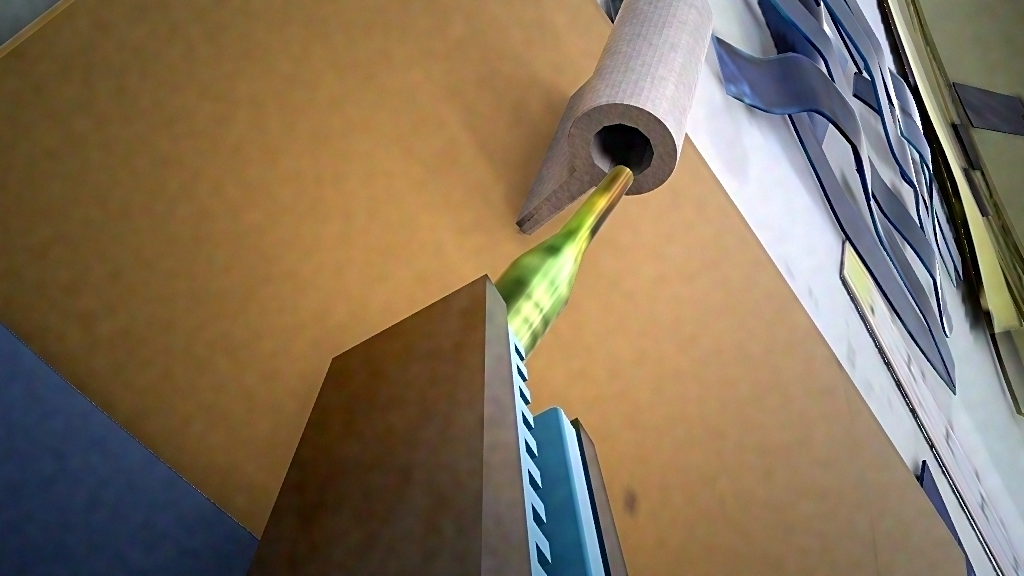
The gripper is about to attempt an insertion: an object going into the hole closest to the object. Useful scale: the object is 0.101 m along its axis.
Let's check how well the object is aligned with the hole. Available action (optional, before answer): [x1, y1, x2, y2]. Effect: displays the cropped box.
[500, 90, 750, 340]
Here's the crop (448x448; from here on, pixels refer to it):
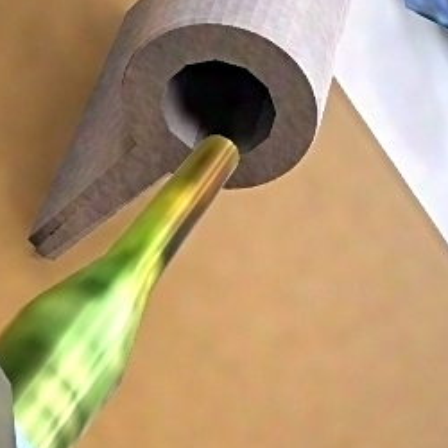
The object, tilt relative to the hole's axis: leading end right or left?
right
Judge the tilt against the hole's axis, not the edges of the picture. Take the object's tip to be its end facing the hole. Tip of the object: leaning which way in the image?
Right
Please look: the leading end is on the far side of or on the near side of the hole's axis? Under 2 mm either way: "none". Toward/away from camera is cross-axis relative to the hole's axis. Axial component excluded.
none
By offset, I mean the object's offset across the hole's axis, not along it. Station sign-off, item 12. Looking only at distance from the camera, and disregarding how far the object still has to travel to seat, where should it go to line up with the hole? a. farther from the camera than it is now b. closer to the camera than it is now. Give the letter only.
a
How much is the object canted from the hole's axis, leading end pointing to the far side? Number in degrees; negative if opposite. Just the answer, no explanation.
2
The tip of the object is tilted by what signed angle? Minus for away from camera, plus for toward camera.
-2°
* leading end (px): (219,153)
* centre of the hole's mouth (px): (218,109)
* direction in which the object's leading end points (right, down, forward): [0.46, -0.57, 0.68]
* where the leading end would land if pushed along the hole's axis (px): (235,103)
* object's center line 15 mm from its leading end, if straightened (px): (176,283)
